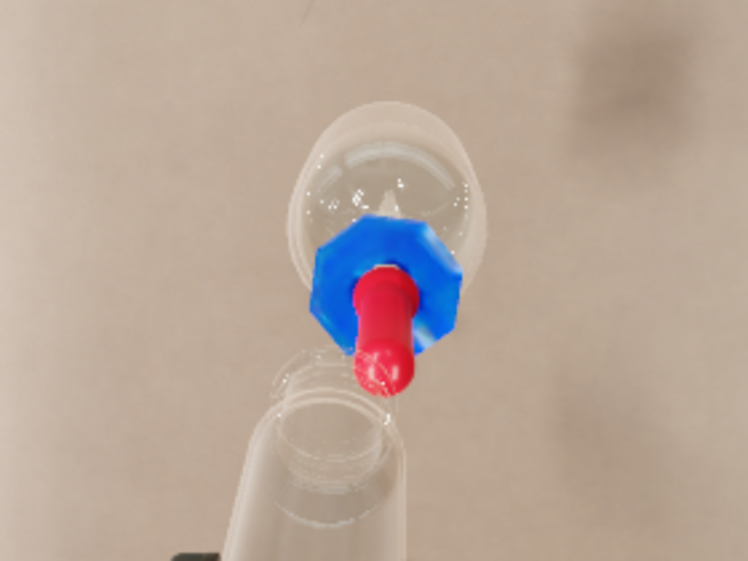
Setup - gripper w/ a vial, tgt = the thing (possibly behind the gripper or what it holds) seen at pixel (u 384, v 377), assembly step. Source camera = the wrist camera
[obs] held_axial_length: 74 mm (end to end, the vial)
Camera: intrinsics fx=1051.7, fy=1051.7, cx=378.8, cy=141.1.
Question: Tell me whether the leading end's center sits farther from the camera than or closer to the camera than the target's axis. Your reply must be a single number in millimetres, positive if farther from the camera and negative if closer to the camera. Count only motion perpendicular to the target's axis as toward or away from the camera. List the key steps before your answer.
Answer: Leading end at (334, 398), target at (384, 377)
Gap along the axis ≈ 16.0 mm
Pushed straight on, it lands at (339, 361)
Its miss has a component of 12.6 px closer to the camera
Scale that way ≈ 4.59 px/mm
Offset = 12.6 / 4.59 = 2.7 mm
=> -2.7
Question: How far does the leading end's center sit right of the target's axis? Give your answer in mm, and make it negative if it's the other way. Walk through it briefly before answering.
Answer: Leading end at (334, 398), target at (384, 377)
Gap along the axis ≈ 16.0 mm
Pushed straight on, it lands at (339, 361)
Its miss has a component of 46.2 px left
Scale that way ≈ 4.98 px/mm
Offset = 46.2 / 4.98 = 9.3 mm
=> -9.3
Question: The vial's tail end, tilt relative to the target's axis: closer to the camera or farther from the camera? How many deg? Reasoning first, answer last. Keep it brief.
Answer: Leading end at (334, 398)
30 mm back along its center line: (321, 503)
If it were straight, that would be at (322, 487)
The difference has a component of 16.5 px farther from the camera
At about 5.65 px/mm, that's 16.5 / 5.65 = 2.9 mm
Its tail end leans asin(2.9 / 30) = 6° that way, so its leading end points closer to the camera
=> farther, 6°
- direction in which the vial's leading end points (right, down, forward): [0.03, -0.32, 0.95]
